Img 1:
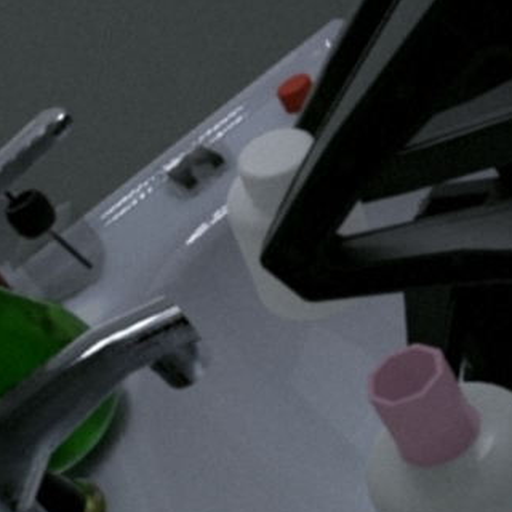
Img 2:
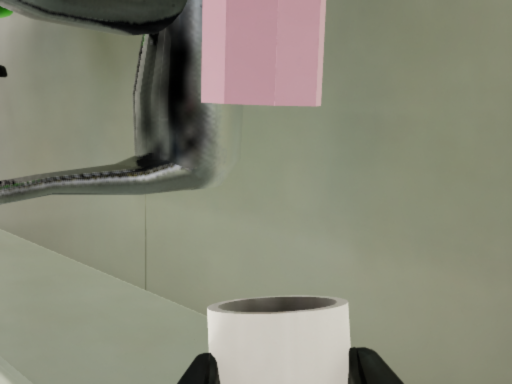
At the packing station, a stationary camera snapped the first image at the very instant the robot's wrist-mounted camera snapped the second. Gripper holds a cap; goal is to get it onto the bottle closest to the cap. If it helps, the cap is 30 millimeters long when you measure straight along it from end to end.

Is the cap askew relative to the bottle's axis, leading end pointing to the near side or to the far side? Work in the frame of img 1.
far side
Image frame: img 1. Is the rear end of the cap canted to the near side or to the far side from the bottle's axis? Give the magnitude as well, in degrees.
10° to the near side
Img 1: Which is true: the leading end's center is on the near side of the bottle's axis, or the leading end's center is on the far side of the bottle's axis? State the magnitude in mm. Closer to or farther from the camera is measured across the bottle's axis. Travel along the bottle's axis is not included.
1.2 mm to the near side
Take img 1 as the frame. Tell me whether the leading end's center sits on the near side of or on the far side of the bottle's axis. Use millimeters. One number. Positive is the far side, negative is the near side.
-1.2
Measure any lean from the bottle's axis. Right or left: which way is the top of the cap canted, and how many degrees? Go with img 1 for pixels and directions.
Right, 9 degrees
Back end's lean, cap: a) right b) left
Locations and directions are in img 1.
a
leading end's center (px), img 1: (317, 275)
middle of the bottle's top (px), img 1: (404, 374)
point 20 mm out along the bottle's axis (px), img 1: (366, 307)
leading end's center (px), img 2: (277, 303)
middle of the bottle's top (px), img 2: (262, 104)
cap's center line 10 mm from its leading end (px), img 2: (280, 364)
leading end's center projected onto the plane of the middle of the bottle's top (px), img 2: (284, 104)
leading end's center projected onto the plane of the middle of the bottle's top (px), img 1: (385, 389)
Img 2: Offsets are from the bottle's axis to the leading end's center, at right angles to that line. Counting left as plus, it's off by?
-3.4 mm
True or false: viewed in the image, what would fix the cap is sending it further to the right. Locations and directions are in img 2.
False
